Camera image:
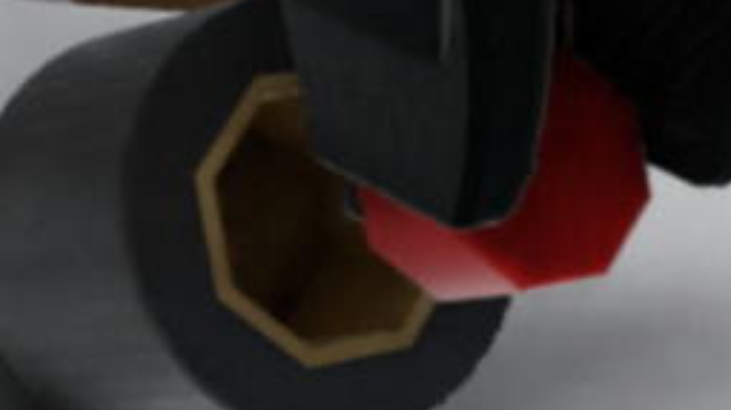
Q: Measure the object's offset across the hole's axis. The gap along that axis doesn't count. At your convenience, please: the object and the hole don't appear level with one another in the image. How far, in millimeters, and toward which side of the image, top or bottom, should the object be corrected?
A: Toward the bottom, 0.8 mm
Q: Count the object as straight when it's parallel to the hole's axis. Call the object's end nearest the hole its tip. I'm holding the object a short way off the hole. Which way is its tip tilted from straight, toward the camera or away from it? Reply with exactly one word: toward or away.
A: away
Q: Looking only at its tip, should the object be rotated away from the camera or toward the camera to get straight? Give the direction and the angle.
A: Toward the camera, 6°
